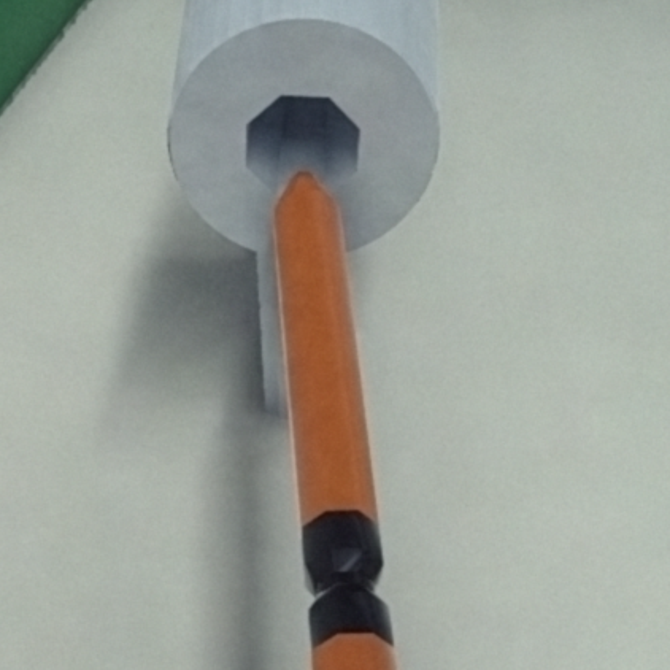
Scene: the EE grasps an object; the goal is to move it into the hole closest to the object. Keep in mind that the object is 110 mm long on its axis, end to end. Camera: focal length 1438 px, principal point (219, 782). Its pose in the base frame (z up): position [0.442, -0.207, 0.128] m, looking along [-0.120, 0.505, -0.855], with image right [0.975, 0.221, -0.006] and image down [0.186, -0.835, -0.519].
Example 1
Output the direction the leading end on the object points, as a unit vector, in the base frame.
[-0.25, 0.97, -0.02]
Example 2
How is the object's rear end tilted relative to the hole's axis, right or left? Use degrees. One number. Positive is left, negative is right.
-6
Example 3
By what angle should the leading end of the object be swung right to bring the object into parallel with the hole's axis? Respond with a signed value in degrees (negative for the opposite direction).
6
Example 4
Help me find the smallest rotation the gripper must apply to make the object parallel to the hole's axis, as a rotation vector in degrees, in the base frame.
[1, 0, -6]
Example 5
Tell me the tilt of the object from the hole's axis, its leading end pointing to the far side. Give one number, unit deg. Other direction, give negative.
1
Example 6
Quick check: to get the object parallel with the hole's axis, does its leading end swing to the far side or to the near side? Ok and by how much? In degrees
1 degree to the near side
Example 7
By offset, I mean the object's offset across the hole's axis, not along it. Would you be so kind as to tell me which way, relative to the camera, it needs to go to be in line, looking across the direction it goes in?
Toward the camera
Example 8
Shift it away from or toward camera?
Toward
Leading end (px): (302, 182)
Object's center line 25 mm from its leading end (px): (319, 347)
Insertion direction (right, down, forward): [0.07, -0.85, 0.52]
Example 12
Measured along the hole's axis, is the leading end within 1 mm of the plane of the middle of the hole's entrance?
Yes
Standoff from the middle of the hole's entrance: 0.4 mm
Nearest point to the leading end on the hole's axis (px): (302, 150)
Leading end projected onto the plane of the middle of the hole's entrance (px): (302, 179)
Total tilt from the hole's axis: 6 degrees
